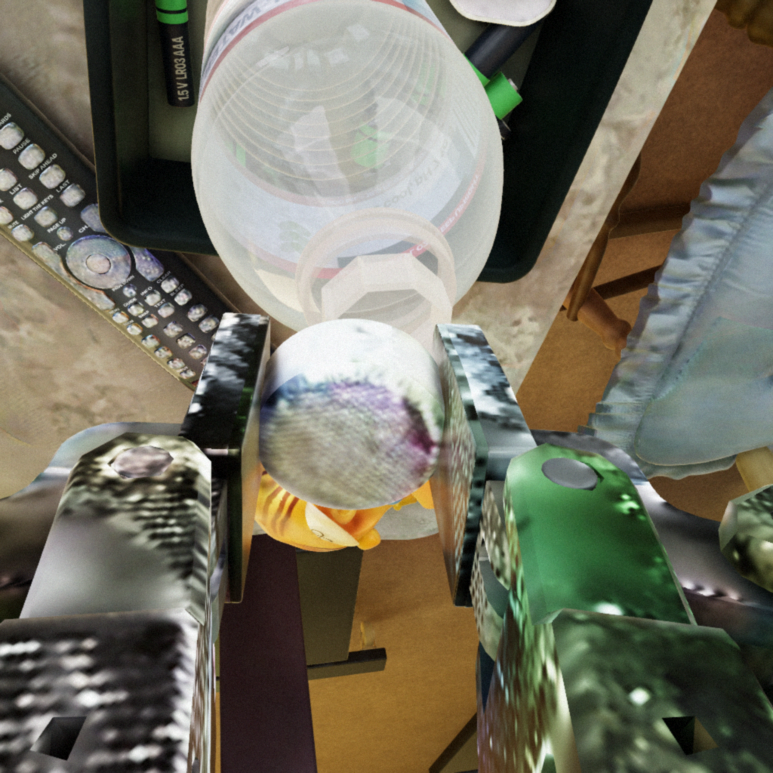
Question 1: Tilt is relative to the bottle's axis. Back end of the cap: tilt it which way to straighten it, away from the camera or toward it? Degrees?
Away from the camera, 9.8°
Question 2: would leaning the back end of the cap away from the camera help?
yes
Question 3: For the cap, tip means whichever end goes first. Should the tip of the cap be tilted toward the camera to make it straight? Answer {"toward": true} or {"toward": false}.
{"toward": true}
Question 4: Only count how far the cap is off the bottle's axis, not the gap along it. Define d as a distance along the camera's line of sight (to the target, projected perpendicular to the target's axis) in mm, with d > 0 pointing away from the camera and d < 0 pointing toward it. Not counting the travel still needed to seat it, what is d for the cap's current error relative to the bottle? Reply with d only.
-2
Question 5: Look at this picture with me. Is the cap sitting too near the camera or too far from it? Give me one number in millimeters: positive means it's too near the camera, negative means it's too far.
+2 mm
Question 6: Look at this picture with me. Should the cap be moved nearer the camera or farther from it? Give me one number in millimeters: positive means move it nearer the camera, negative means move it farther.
-2 mm
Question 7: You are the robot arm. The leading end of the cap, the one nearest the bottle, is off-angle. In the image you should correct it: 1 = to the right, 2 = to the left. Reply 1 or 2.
2
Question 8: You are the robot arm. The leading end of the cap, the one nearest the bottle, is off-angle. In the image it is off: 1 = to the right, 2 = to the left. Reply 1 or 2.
1
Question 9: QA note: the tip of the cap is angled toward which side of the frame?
Right
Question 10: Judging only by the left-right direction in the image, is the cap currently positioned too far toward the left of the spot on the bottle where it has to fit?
Yes
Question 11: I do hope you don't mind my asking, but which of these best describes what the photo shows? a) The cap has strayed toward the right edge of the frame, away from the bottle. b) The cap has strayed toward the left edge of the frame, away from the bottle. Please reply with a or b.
b
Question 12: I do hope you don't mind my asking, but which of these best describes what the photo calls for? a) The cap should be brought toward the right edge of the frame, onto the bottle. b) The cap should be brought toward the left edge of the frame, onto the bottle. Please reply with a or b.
a
